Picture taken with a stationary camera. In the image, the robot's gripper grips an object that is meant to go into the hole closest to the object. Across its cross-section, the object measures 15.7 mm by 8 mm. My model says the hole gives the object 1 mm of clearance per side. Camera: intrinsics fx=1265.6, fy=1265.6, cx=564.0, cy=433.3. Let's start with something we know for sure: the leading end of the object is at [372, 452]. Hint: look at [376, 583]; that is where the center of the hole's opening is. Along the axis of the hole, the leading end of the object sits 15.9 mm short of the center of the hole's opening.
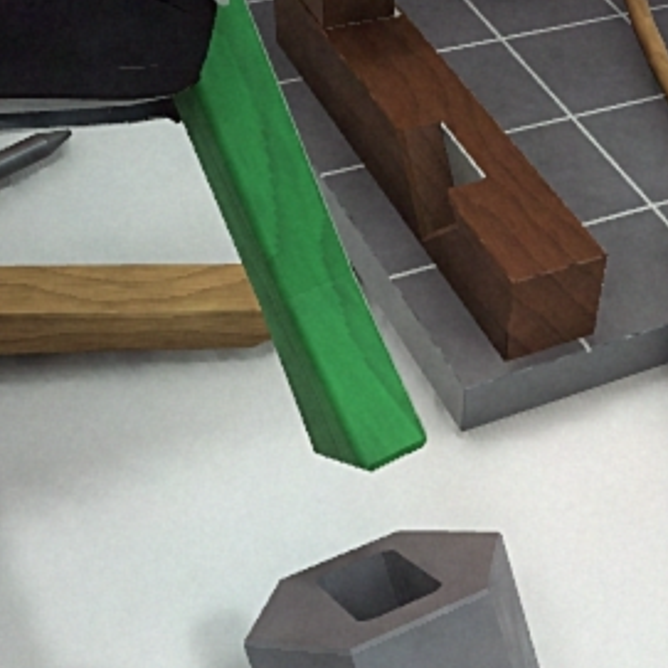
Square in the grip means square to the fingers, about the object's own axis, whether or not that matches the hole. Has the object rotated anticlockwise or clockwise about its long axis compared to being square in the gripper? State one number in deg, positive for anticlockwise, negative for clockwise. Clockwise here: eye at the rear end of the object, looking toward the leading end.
1
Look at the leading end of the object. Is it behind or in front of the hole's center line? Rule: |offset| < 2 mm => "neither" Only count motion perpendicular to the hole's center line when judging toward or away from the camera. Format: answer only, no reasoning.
in front
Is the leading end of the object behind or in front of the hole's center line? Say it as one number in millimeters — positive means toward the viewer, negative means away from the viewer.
4
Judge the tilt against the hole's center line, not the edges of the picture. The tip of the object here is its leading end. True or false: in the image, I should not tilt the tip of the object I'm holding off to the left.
False
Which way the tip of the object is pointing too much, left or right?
It points too much to the right.
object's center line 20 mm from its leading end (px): [299, 273]
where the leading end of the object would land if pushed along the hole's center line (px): [414, 586]
